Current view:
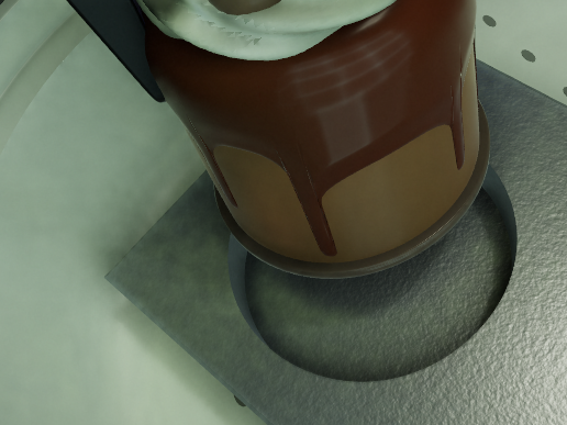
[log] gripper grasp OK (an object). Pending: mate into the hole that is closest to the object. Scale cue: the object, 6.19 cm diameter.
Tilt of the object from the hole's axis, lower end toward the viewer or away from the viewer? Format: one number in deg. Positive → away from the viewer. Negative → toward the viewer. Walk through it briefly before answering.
If it were straight, the object would be seen about 35° from end-on
It's seen about 41° from end-on
Its upper end leans 41 - 35 = 6° away from the viewer, so its lower end points toward the viewer
So: -6

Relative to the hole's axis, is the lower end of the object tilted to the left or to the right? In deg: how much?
0 deg

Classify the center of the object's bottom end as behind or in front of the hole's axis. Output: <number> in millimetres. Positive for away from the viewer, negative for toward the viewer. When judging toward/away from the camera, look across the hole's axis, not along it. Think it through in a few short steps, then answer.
Lower end at (347, 158), hole at (365, 238)
Gap along the axis ≈ 3.7 mm
Pushed straight in, it lands at (349, 167)
Its miss has a component of 72.4 px away from the viewer
Scale that way ≈ 3.87 px/mm
Offset = 72.4 / 3.87 = 18.7 mm
So: 18.7

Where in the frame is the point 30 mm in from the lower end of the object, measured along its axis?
(315, 49)

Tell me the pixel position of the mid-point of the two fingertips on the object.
(317, 40)

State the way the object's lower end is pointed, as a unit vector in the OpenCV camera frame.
[0.19, 0.41, 0.89]

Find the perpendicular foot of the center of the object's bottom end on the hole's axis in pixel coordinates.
(363, 230)

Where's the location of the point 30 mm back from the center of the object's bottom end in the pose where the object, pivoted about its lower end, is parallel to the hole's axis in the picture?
(319, 60)
